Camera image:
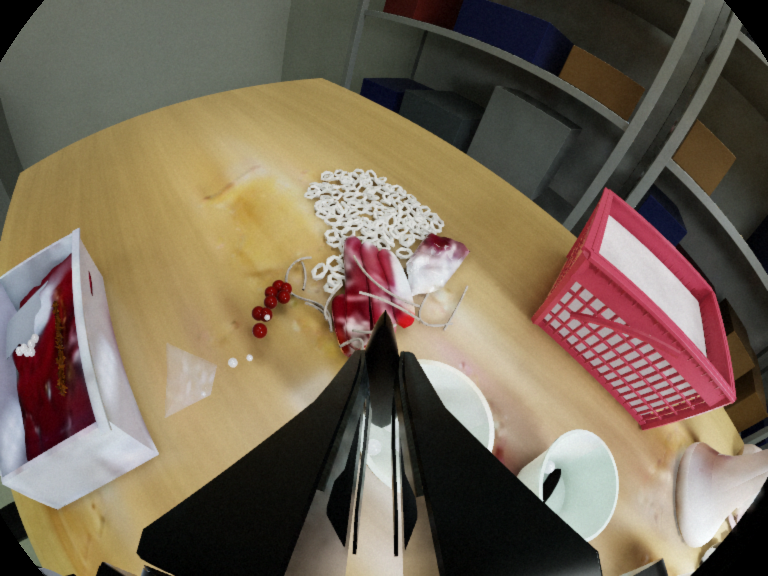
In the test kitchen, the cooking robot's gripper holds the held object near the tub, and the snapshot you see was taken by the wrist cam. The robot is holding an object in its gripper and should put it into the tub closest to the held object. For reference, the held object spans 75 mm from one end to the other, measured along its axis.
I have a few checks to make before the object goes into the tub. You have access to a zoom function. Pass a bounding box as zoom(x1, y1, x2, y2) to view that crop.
zoom(120, 186, 510, 576)
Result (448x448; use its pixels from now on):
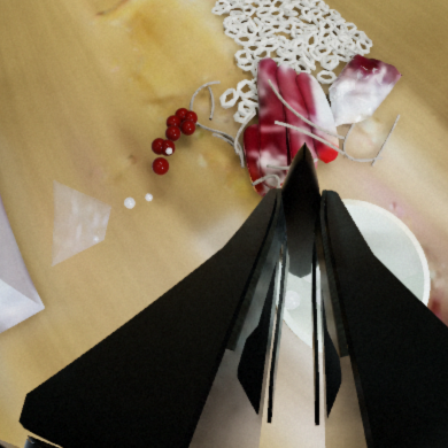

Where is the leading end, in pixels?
x=300, y=271

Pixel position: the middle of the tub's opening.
x=356, y=275

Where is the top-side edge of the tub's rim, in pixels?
x=351, y=204

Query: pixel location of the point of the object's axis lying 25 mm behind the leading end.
x=300, y=245

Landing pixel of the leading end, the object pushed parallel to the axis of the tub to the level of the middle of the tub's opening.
x=298, y=273

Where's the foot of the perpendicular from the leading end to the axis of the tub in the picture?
x=358, y=273

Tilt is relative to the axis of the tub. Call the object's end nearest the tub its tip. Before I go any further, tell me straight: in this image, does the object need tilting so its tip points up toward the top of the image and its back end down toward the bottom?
Yes

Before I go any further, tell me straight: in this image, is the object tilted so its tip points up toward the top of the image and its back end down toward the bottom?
No

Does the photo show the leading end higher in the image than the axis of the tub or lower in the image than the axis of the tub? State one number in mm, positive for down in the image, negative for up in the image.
-0.2

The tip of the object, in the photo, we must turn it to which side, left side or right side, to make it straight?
left

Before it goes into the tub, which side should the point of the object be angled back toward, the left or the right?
It should be angled back toward the left.

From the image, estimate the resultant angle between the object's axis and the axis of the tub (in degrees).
15 degrees

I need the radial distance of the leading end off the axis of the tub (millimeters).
25.3 mm
